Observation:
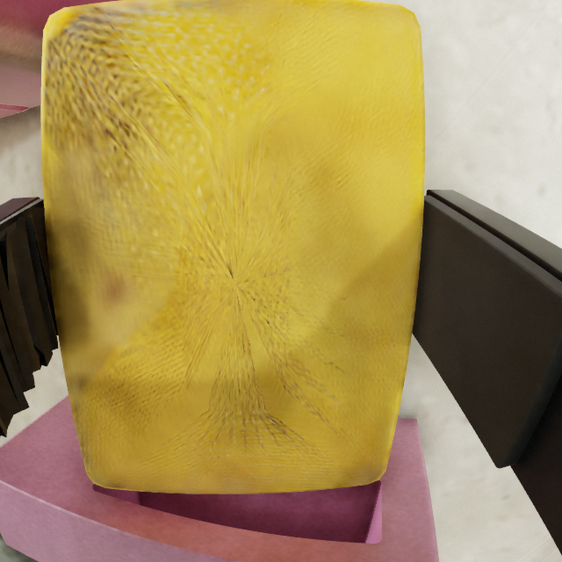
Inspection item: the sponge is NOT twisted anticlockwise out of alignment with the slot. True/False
False
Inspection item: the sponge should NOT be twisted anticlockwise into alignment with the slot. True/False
True
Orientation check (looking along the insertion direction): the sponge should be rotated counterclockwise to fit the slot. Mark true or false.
False
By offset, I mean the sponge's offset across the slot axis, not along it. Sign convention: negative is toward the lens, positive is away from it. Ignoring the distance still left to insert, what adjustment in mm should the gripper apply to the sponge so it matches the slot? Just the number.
-4.9
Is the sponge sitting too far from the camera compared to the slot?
Yes
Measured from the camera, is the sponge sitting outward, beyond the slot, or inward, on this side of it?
Outward
